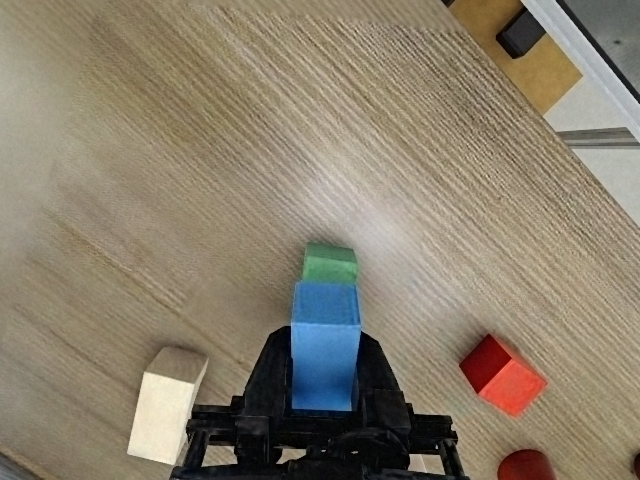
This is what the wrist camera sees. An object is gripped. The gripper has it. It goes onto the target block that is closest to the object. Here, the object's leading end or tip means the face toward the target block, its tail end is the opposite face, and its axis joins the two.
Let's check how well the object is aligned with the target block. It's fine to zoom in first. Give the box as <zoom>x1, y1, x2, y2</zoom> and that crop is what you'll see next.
<zoom>210, 190, 450, 430</zoom>
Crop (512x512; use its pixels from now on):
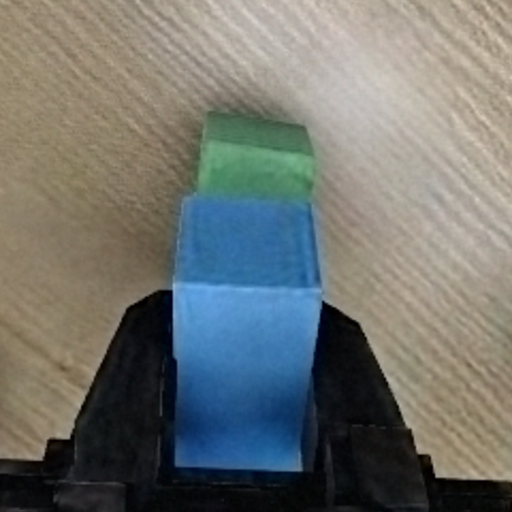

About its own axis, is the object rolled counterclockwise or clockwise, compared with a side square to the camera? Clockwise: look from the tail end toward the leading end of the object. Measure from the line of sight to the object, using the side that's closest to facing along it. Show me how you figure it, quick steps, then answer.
Across its leading end, its midline runs from (180, 295) to (299, 301)
Square to the camera, that would run from (180, 297) to (299, 299)
So it's rolled about 3° clockwise
Answer: Clockwise

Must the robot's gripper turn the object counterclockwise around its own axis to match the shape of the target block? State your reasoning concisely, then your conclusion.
Across its leading end, its midline runs from (180, 295) to (299, 301)
Matched to the target block, that would run from (180, 291) to (298, 305)
So it's rolled about 5° counterclockwise
Answer: No

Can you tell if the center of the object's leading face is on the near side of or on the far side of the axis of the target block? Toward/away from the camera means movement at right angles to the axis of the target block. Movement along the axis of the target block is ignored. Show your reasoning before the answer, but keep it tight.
Leading end at (239, 298), target block at (244, 254)
Gap along the axis ≈ 16.4 mm
Pushed straight on, it lands at (239, 267)
Its miss has a component of 12.9 px to the far side
Scale that way ≈ 3.61 px/mm
Offset = 12.9 / 3.61 = 3.6 mm
Answer: Far side

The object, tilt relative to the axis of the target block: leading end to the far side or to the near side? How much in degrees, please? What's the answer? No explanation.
15° to the near side

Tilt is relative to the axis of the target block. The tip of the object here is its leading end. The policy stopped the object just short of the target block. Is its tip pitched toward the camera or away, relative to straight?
Its tip is pitched toward the camera.

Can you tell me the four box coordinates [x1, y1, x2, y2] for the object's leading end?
[177, 193, 312, 388]

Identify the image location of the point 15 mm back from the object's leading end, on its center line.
(239, 346)

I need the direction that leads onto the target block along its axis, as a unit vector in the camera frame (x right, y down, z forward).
[0.00, -0.24, 0.97]

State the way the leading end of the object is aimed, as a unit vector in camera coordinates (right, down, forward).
[0.01, -0.48, 0.88]

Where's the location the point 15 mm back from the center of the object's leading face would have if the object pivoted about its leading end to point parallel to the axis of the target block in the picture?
(240, 331)
